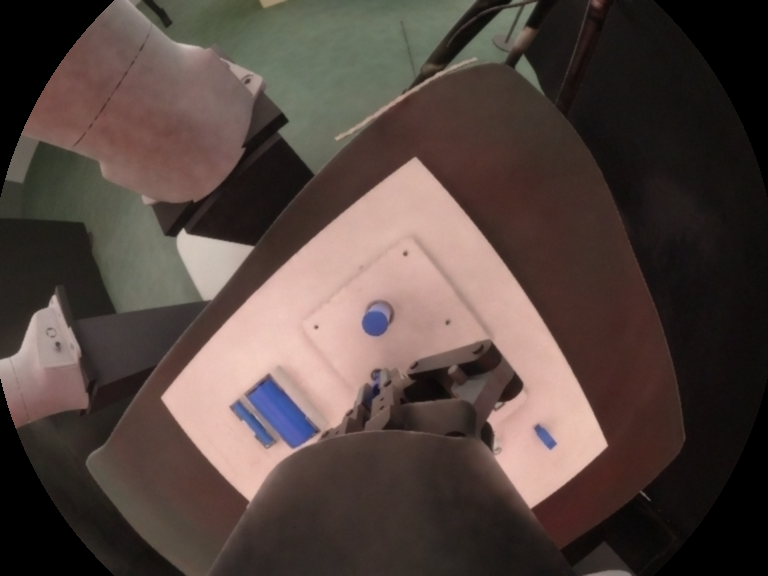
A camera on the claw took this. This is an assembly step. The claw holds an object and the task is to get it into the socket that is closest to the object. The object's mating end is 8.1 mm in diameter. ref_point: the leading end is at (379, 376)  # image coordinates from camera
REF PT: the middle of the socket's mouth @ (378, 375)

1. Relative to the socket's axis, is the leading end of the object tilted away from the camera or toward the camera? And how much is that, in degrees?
Hard to tell from this view: probably between 19.0° toward and 44.0° away. A closer look or another angle would help.

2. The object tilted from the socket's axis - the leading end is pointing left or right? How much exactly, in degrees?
Can't tell exactly from this view: somewhere between 20.0° left and 43.0° right. A closer look or another angle would help.

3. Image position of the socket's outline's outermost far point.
(377, 380)

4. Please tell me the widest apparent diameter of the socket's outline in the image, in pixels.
11

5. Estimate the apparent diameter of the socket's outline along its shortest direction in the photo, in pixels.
10

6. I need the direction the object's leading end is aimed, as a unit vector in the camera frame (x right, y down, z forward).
[-0.06, -0.04, 1.00]

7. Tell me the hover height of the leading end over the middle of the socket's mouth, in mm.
1.8

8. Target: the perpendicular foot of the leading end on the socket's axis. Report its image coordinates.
(378, 376)

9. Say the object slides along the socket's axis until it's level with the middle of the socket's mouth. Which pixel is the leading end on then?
(379, 375)
